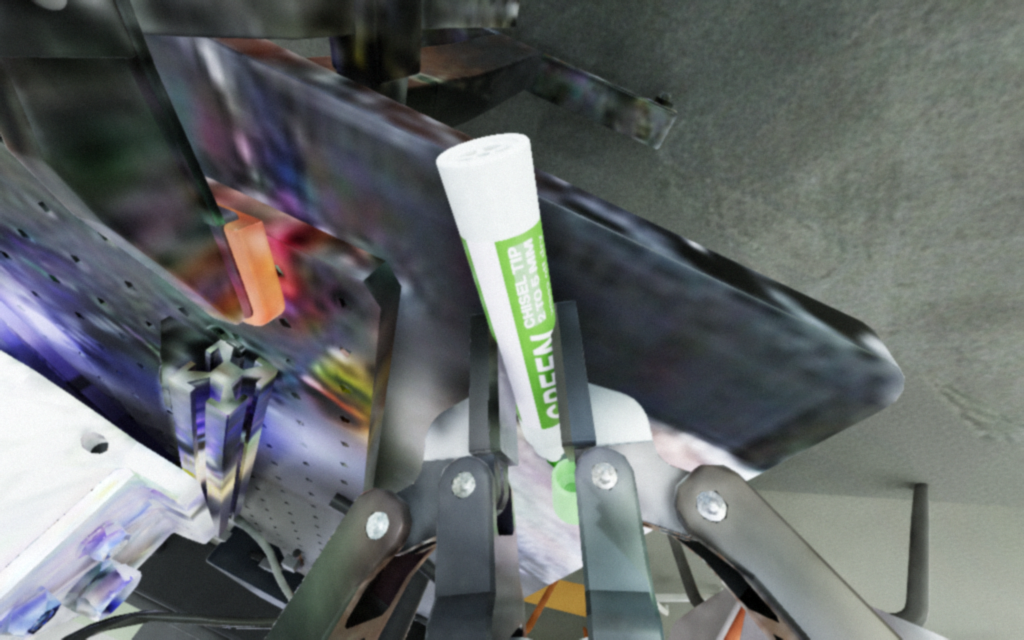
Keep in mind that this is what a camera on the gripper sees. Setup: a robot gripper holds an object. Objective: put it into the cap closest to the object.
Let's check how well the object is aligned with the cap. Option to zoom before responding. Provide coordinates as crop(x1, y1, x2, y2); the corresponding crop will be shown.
crop(480, 370, 640, 530)
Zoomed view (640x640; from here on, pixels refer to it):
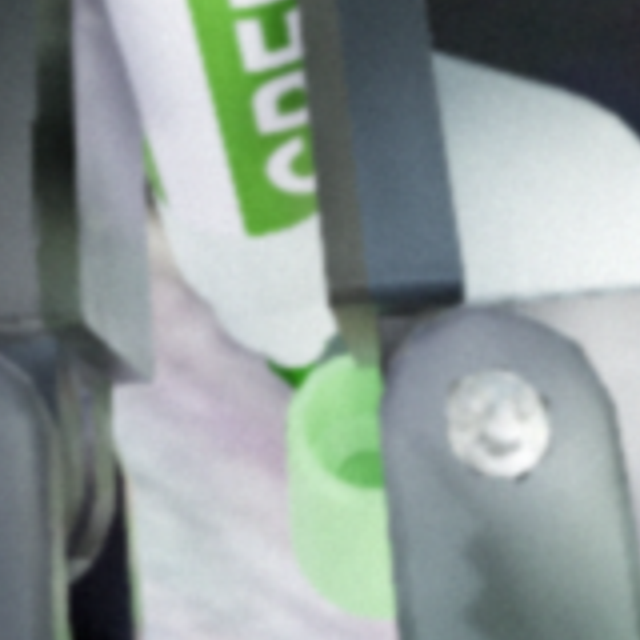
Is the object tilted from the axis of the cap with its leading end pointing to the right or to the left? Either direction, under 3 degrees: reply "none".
right
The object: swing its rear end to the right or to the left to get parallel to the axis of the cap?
right
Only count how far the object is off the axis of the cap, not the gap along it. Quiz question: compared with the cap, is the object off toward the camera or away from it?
Toward it
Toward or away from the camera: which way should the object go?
Away from the camera
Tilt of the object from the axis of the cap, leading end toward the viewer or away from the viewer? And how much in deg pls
away, 2 degrees
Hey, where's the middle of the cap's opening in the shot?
(369, 425)
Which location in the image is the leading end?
(295, 367)
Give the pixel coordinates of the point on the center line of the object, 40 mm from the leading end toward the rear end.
(231, 99)
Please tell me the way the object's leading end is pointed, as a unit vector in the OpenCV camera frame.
[0.20, 0.76, 0.61]
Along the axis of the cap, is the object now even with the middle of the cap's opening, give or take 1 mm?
no
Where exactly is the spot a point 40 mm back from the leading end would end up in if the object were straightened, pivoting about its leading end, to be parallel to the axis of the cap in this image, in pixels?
(270, 84)
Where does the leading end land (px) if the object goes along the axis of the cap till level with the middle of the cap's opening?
(303, 452)
